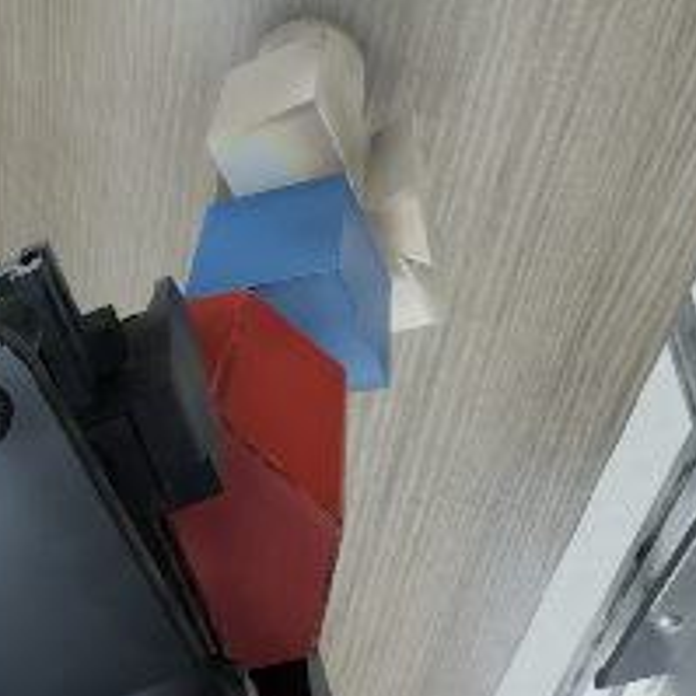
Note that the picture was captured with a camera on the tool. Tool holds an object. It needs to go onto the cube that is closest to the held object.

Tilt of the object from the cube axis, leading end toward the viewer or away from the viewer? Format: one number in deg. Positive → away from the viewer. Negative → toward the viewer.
18

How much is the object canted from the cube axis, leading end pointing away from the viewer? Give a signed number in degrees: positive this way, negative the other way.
18

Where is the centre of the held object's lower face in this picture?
(223, 402)

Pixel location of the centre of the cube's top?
(286, 344)

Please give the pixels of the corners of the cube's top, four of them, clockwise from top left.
(179, 300), (337, 267), (392, 389), (240, 412)

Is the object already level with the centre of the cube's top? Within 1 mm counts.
no

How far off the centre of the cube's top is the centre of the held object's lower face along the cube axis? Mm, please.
16.7 mm

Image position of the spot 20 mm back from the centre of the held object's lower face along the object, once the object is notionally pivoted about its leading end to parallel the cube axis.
(204, 501)

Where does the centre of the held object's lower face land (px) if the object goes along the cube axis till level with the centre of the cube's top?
(237, 333)

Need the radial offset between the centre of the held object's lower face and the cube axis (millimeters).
9.2
